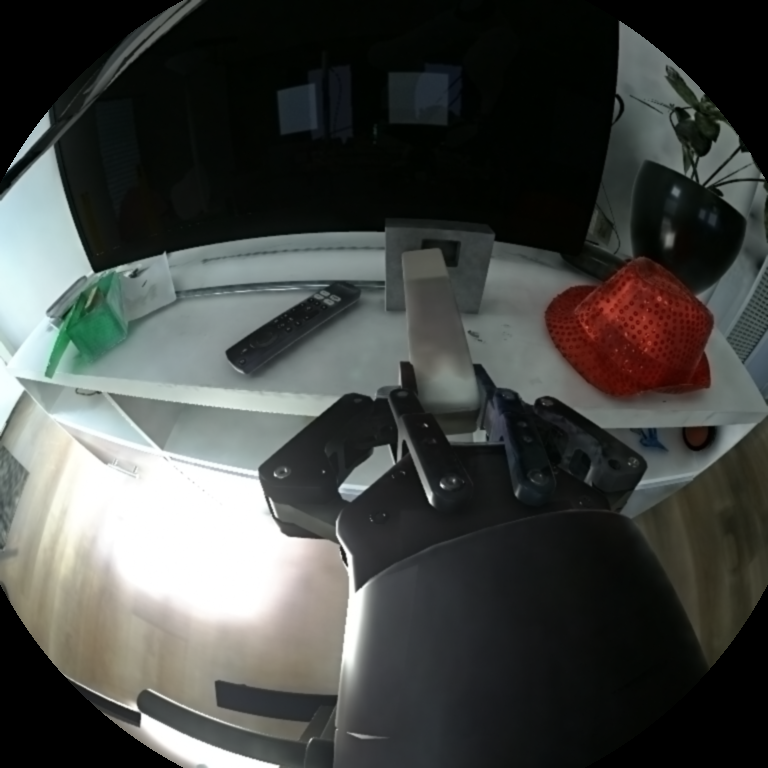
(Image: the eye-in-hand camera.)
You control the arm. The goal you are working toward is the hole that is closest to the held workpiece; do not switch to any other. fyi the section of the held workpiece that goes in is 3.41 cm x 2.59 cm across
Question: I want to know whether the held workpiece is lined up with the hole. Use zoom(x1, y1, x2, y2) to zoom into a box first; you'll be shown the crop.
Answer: zoom(360, 170, 530, 340)
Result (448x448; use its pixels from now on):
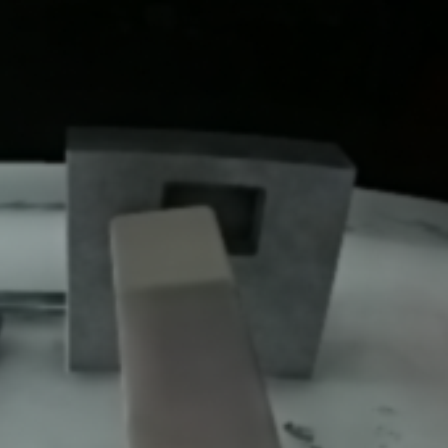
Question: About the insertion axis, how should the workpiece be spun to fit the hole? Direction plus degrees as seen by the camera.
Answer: CW 10°
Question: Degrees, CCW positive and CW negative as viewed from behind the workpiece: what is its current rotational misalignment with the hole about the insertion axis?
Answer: 10°
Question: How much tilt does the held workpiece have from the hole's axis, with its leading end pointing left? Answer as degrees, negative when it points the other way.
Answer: -1
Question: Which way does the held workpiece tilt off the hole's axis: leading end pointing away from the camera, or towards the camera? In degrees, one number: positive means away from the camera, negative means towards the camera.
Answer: -4
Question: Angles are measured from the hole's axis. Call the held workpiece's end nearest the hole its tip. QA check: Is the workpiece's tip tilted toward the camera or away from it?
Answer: The tip is tilted 4° toward the camera.
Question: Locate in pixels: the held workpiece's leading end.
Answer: (164, 241)
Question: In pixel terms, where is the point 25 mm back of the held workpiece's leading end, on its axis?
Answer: (171, 281)
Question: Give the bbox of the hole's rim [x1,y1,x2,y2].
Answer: [158, 180, 267, 256]
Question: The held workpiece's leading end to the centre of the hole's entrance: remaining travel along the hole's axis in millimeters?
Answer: 16.4 mm
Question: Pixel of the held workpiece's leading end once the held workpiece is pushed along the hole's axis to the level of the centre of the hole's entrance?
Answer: (161, 221)
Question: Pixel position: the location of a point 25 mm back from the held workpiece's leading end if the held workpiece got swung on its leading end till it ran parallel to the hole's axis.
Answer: (171, 276)
